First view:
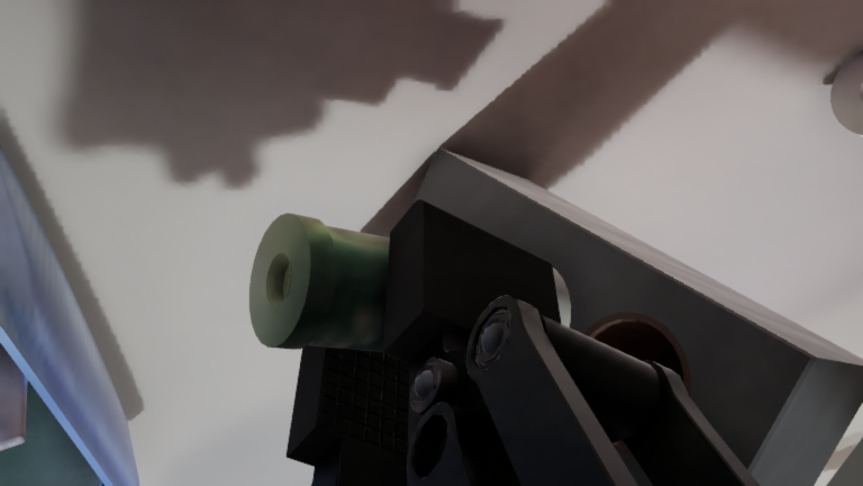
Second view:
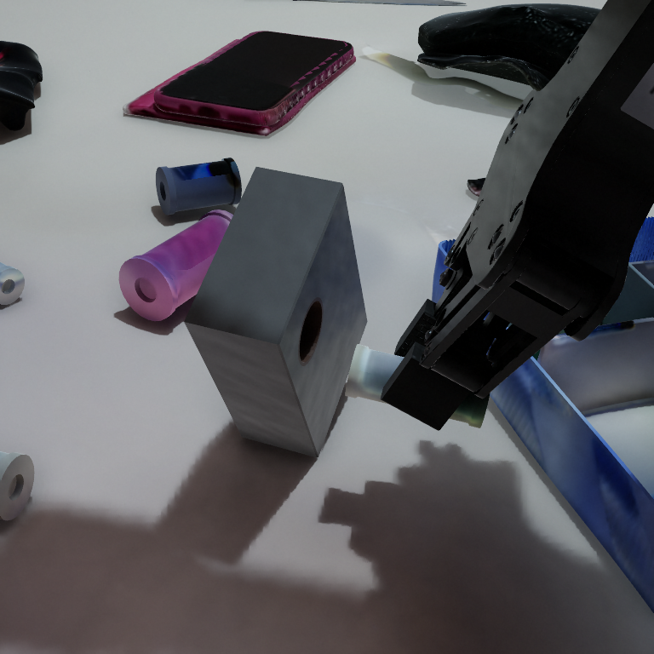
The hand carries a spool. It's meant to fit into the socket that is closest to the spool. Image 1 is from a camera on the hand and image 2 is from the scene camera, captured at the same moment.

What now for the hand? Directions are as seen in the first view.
Tilt the spool's back end 9.9° towards the camera, pivoting on its leading end. Move the spool 7.4 mm down in the image and 8.6 mm towards the camera. Then push it straight in.

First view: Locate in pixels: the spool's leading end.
(531, 315)

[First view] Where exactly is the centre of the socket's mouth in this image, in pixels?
(625, 381)

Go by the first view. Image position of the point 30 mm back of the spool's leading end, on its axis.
(343, 288)

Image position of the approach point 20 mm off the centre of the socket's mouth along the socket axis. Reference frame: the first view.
(540, 374)

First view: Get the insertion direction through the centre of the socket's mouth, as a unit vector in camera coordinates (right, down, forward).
[0.69, 0.16, 0.71]

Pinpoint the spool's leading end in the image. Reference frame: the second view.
(351, 369)

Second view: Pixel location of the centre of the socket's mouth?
(311, 331)

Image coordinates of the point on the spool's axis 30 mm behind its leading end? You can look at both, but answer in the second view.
(456, 394)

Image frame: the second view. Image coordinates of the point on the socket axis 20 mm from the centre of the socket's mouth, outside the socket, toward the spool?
(379, 348)

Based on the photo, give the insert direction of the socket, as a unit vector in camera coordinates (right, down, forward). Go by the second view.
[-0.94, -0.22, 0.27]

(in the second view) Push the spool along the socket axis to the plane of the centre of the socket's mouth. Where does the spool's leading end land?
(312, 360)

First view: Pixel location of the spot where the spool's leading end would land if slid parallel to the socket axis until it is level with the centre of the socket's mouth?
(579, 323)
